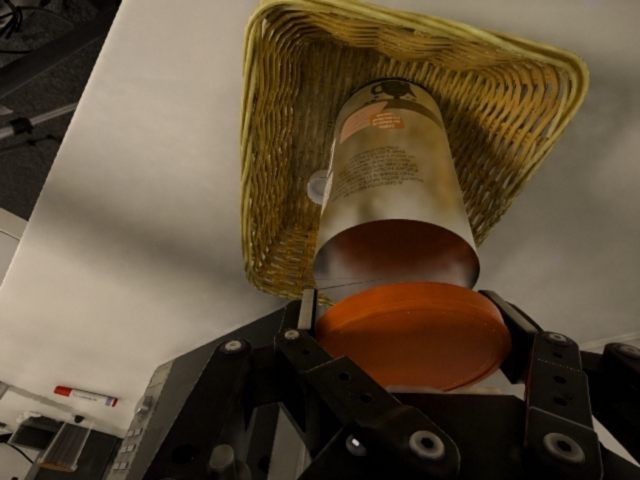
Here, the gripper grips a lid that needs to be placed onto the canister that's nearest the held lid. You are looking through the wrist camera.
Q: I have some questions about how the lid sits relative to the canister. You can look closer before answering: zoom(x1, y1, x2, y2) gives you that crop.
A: zoom(260, 140, 590, 470)
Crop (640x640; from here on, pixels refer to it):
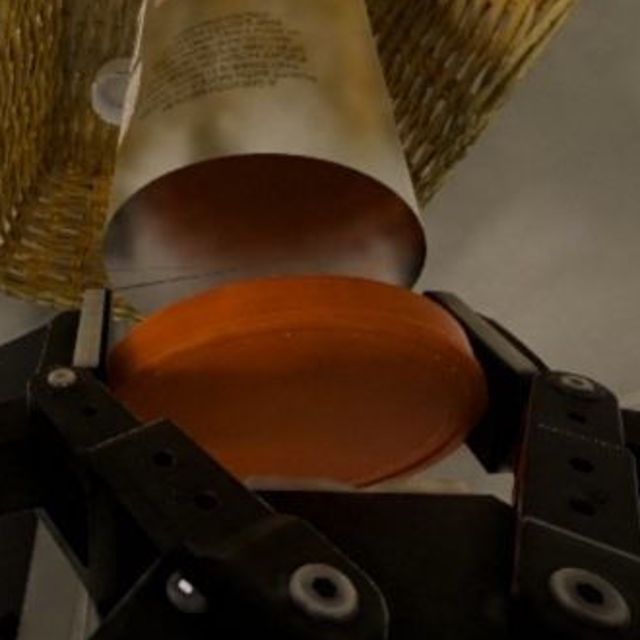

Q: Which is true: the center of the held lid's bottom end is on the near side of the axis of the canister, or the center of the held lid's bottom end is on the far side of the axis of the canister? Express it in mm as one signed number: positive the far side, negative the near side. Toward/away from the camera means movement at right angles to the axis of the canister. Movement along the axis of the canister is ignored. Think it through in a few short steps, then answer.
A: Leading end at [278, 388], canister at [257, 266]
Gap along the axis ≈ 26.3 mm
Pushed straight on, it lands at [272, 285]
Its miss has a component of 19.8 px to the far side
Scale that way ≈ 2.52 px/mm
Offset = 19.8 / 2.52 = 7.9 mm
Answer: 7.9

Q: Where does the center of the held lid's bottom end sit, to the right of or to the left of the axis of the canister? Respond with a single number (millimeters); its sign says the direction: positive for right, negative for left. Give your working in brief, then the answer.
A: Leading end at [278, 388], canister at [257, 266]
Gap along the axis ≈ 26.3 mm
Pushed straight on, it lands at [272, 285]
Its miss has a component of 14.4 px right
Scale that way ≈ 4.36 px/mm
Offset = 14.4 / 4.36 = 3.3 mm
Answer: 3.3

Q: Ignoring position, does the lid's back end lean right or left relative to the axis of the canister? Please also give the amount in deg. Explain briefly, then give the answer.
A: Leading end at [278, 388]
10 mm back along its center line: [286, 433]
If it were straight, that would be at [280, 434]
The difference has a component of 6.1 px right
At about 5.12 px/mm, that's 6.1 / 5.12 = 1.2 mm
Its back end leans asin(1.2 / 10) = 7° that way, so its leading end points left
Answer: 7° right

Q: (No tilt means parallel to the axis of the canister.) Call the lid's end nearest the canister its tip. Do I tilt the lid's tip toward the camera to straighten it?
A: Yes.

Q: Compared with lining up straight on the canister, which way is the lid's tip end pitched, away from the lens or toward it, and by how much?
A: Away from the lens, 3°
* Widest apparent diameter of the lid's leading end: 371 px
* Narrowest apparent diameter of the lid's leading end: 189 px
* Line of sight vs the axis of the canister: 53°
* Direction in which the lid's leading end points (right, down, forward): [0.00, -0.69, 0.72]
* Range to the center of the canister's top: 15.7 cm
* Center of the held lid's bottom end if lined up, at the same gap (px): [260, 370]
